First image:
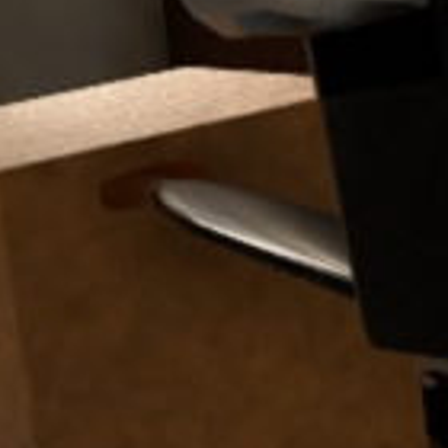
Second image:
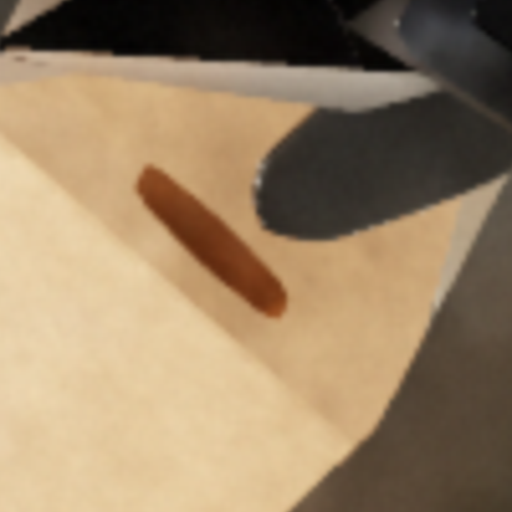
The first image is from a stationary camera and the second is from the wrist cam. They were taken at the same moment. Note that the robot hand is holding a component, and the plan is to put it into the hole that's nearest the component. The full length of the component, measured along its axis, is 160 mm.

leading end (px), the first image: (169, 190)
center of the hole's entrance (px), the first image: (153, 185)
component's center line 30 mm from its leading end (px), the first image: (304, 239)
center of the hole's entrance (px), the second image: (213, 243)
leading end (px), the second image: (266, 217)
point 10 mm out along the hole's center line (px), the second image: (311, 182)
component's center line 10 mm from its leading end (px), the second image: (370, 155)
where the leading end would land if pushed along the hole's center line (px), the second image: (217, 247)
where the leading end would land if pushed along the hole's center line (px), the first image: (150, 185)

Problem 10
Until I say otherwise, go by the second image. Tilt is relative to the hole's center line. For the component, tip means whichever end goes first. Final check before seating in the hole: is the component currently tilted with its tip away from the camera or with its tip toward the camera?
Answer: It is tilted with its tip 2.7° toward the camera.

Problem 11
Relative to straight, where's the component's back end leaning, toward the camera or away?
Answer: It's leaning away from the camera.

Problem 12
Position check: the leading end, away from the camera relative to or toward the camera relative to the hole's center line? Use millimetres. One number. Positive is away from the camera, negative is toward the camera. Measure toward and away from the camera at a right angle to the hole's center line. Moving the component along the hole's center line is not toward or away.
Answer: 0.1

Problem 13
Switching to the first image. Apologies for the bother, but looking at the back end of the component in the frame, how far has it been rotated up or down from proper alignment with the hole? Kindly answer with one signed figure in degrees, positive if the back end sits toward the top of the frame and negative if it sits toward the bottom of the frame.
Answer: -2.7°

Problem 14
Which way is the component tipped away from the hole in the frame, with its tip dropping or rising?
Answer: rising

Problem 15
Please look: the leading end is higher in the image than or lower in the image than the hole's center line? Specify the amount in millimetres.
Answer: lower, 0.1 mm
